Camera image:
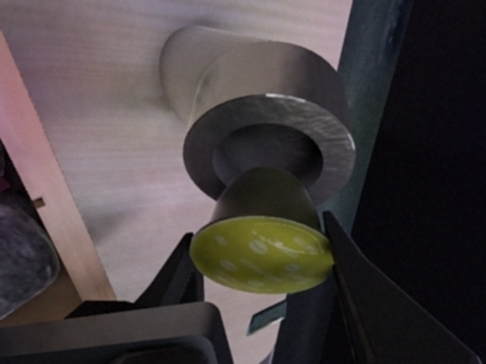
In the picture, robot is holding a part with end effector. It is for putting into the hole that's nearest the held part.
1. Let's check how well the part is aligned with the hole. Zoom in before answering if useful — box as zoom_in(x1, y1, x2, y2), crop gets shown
zoom_in(110, 70, 390, 350)
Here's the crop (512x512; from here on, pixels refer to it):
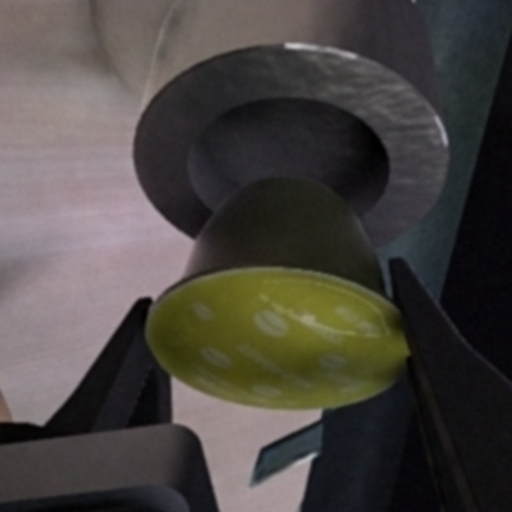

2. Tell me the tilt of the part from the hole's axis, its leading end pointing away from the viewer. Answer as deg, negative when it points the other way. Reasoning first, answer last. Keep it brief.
If it were straight, the part would be seen about 50° from end-on
It's seen about 49° from end-on
Its back end leans 50 - 49 = 1° toward the viewer, so its leading end points away from the viewer
So: 1

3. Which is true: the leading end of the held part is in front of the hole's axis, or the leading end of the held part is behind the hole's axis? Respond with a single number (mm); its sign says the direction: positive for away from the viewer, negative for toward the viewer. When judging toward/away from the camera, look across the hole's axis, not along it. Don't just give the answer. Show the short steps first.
Leading end at x=286, y=216, hole at x=287, y=174
Gap along the axis ≈ 5.1 mm
Pushed straight in, it lands at x=286, y=199
Its miss has a component of 25.4 px away from the viewer
Scale that way ≈ 2.93 px/mm
Offset = 25.4 / 2.93 = 8.7 mm
So: 8.7

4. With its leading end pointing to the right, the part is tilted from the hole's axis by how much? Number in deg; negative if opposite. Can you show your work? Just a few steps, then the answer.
Leading end at x=286, y=216
30 mm back along its center line: x=279, y=327
If it were straight, that would be at x=281, y=328
The difference has a component of 1.6 px to the left
At about 4.92 px/mm, that's 1.6 / 4.92 = 0.3 mm
Its back end leans asin(0.3 / 30) = 1° that way, so its leading end points to the right
So: 1

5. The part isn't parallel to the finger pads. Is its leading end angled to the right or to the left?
Right

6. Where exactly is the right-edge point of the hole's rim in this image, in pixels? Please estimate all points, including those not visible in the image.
x=389, y=178

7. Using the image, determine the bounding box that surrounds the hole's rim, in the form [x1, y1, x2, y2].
[187, 97, 389, 236]

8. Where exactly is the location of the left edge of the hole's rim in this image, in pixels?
x=188, y=170

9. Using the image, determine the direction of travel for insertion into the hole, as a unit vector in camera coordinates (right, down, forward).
[0.07, -0.75, 0.65]

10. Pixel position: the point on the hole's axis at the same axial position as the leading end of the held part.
x=287, y=190
